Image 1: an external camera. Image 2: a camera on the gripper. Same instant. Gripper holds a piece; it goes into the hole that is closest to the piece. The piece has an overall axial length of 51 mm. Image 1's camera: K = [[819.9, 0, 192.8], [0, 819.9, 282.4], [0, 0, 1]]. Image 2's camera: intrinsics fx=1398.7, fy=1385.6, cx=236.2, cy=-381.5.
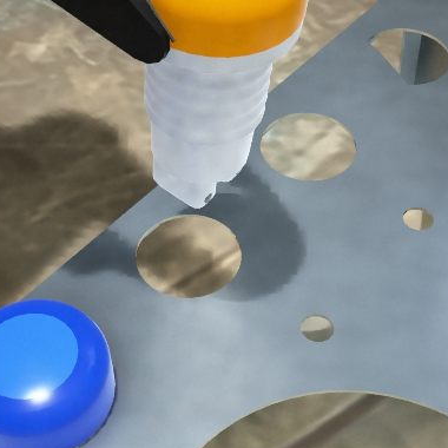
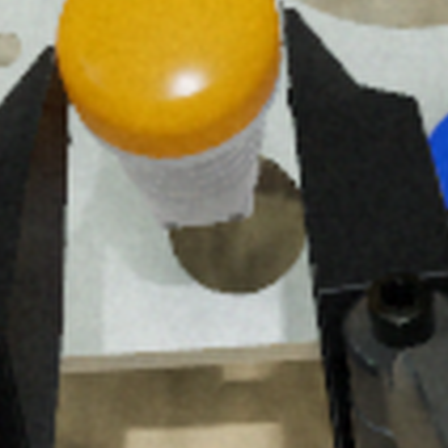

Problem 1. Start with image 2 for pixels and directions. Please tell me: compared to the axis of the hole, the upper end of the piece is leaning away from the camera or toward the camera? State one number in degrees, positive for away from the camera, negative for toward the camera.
5

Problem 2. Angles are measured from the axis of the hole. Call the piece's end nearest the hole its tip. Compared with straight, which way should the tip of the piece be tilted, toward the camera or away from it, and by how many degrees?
Away from the camera, 5°

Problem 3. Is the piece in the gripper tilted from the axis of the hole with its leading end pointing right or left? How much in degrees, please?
right, 1°

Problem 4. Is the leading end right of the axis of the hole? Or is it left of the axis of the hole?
left

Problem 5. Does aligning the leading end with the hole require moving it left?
no

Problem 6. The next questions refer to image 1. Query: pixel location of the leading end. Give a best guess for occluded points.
(197, 178)

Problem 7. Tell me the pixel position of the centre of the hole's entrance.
(188, 254)

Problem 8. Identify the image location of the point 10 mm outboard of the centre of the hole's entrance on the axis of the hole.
(187, 222)

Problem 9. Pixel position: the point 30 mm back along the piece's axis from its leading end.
(209, 52)

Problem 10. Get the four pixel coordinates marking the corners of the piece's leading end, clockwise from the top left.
(150, 184), (196, 143), (243, 173), (198, 216)

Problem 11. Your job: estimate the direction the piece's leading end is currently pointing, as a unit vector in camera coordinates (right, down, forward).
[-0.06, 0.56, 0.83]

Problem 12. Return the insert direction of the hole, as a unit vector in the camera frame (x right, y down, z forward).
[0.02, 0.59, 0.81]

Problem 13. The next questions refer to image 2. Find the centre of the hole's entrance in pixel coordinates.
(237, 221)

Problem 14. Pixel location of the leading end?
(202, 189)

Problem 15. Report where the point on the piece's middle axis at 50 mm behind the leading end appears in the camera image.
(163, 13)

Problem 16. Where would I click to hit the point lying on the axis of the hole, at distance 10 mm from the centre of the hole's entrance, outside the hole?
(234, 199)

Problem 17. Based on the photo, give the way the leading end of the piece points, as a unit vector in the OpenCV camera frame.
[0.08, 0.71, 0.70]

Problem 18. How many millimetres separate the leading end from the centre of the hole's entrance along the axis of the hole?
18.3 mm

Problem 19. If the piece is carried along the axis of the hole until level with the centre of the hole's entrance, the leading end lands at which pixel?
(210, 229)

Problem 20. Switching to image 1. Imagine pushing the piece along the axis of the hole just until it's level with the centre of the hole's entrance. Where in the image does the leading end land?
(198, 240)

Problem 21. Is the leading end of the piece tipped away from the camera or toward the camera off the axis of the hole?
away
